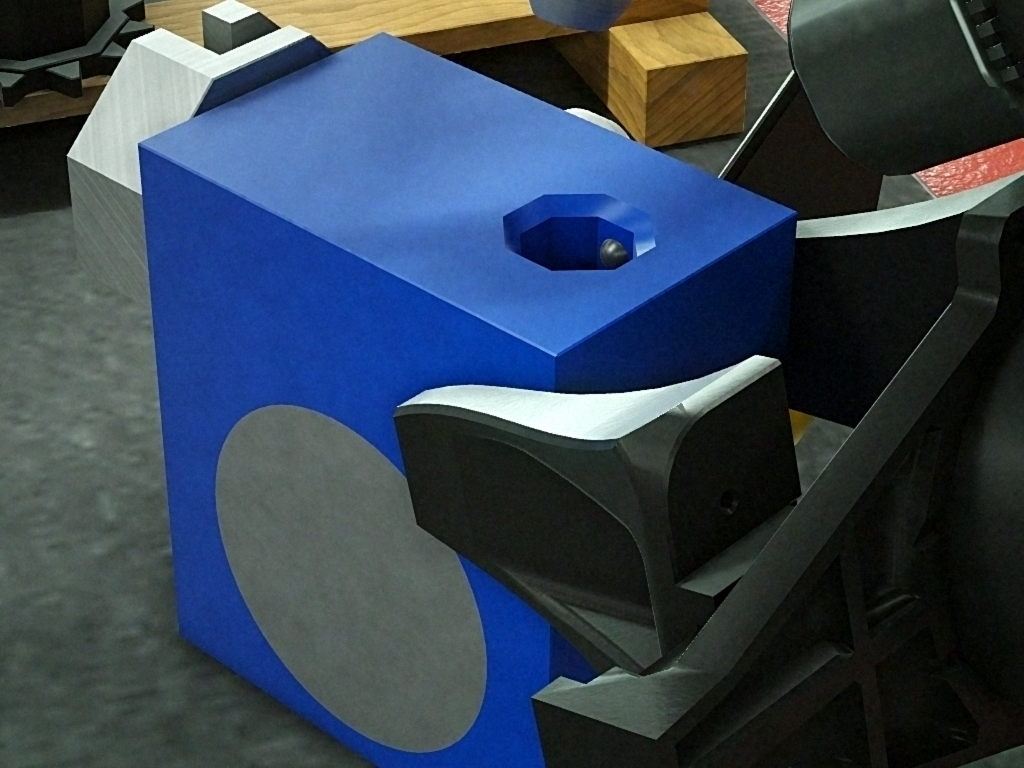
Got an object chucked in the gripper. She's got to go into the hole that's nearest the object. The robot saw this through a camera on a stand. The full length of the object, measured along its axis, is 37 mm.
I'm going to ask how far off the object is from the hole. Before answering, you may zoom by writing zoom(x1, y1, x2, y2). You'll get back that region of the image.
zoom(400, 0, 840, 440)
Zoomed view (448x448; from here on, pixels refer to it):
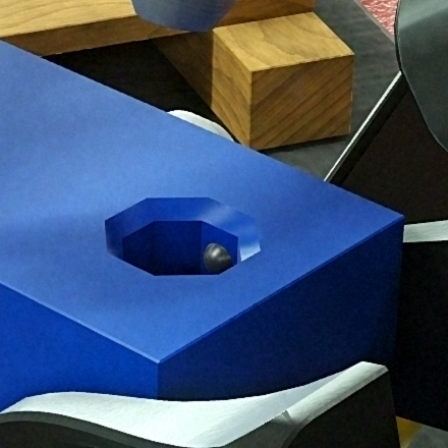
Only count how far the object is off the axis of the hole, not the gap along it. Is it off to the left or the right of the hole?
left
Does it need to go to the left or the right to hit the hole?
right
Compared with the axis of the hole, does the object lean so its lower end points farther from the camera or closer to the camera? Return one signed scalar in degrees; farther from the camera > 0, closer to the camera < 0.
-14
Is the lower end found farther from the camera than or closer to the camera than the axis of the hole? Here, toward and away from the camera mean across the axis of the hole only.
Farther
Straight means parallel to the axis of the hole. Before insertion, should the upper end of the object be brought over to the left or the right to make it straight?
left
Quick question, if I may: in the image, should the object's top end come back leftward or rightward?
It should come back 10° leftward.
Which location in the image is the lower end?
(174, 21)
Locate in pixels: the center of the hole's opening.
(182, 236)
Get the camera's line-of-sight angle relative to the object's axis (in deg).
78
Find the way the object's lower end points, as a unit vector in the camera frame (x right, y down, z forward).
[-0.19, 0.92, 0.34]
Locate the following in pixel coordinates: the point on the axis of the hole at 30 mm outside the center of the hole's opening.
(185, 48)
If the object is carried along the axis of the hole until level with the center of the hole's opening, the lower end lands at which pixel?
(171, 228)
